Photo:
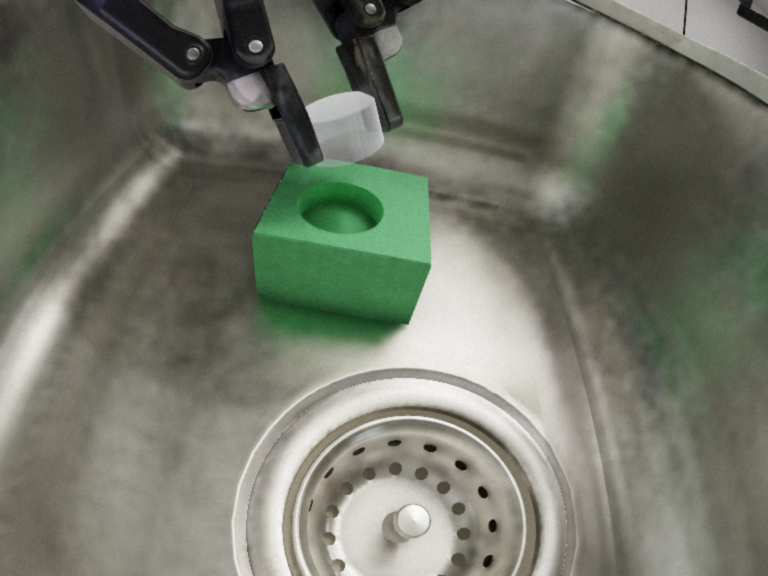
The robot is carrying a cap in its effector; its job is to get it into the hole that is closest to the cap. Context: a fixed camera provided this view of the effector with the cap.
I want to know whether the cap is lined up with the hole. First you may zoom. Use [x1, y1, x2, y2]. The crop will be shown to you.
[190, 110, 380, 300]
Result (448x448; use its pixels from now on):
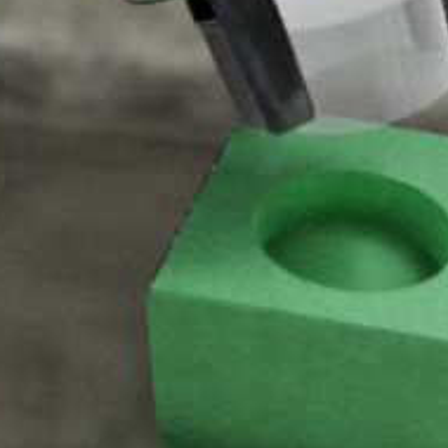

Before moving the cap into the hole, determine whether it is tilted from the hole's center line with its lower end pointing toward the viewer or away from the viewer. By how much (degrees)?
0°

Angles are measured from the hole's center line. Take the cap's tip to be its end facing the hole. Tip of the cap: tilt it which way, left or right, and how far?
22° to the left

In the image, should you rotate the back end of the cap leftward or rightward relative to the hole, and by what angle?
Rightward, 22°

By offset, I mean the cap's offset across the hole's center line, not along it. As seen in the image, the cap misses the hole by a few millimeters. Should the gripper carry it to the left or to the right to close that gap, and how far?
To the right, 1 mm

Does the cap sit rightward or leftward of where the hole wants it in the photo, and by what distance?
Leftward, 1 mm

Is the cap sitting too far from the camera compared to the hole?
Yes

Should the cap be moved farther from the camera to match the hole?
No

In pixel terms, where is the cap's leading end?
(368, 87)

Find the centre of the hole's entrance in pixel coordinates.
(355, 225)

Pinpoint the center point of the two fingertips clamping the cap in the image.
(377, 83)

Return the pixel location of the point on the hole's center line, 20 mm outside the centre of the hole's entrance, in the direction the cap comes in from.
(370, 119)

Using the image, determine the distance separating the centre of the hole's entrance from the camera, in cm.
14.5 cm

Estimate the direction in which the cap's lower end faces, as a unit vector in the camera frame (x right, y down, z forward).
[0.20, 0.65, 0.73]

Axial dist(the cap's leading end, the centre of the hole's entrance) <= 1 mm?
No

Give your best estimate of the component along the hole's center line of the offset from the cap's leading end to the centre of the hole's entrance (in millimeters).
19

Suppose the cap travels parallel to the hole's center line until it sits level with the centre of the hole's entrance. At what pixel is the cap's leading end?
(354, 181)

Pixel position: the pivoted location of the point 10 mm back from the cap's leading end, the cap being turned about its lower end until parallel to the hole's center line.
(376, 32)
